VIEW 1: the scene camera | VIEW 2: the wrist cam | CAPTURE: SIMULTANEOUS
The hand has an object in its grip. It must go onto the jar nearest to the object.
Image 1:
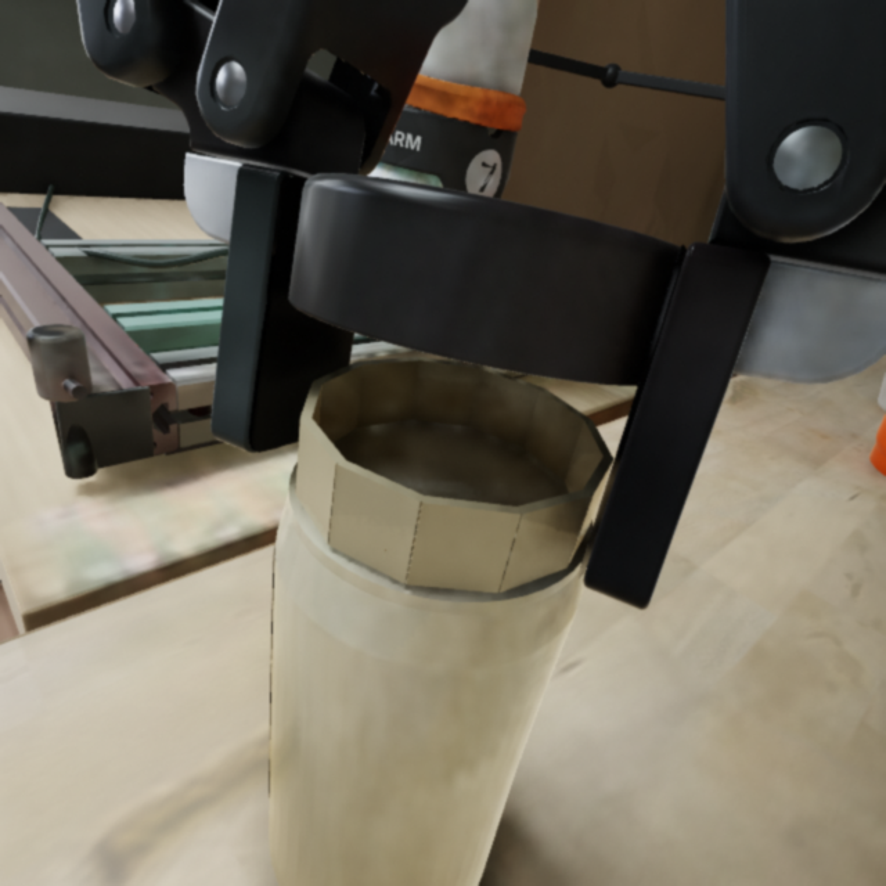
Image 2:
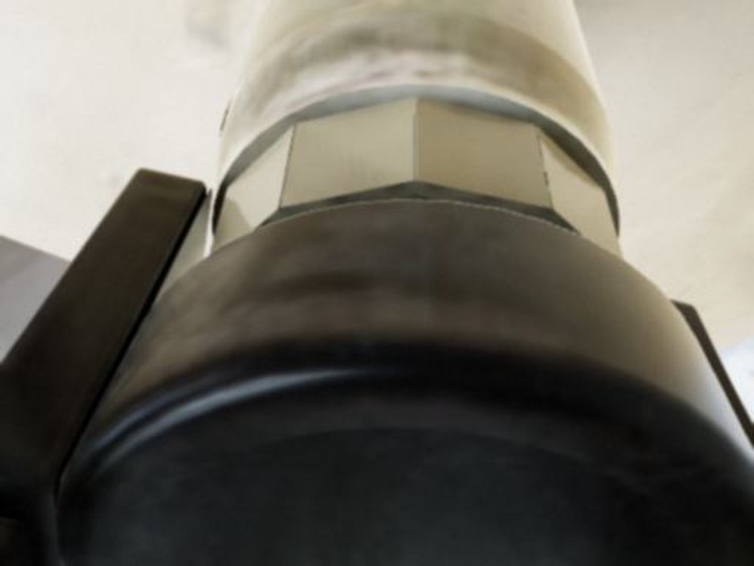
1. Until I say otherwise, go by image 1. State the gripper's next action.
Swing the object's rear end 13 degrees closer to the camera, pivoting on its leading end. Shift the object 2 mm closer to the camera. Then slide it straight on.
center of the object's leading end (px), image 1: x=476, y=338
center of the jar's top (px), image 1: x=458, y=419
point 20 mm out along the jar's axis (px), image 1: x=488, y=276
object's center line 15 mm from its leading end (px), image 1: x=503, y=220
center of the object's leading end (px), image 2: x=409, y=437
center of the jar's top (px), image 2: x=410, y=345
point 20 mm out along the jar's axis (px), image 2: x=410, y=549
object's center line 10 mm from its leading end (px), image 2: x=408, y=542
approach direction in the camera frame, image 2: [0.03, -0.76, 0.65]
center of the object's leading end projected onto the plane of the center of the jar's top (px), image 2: x=409, y=333
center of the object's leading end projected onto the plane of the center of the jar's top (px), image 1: x=460, y=412
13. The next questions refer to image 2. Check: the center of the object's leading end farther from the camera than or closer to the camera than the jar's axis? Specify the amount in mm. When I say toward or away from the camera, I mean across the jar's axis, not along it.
closer, 2 mm
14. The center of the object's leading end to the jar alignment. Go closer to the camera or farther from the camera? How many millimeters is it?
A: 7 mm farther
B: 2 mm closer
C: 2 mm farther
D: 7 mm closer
C
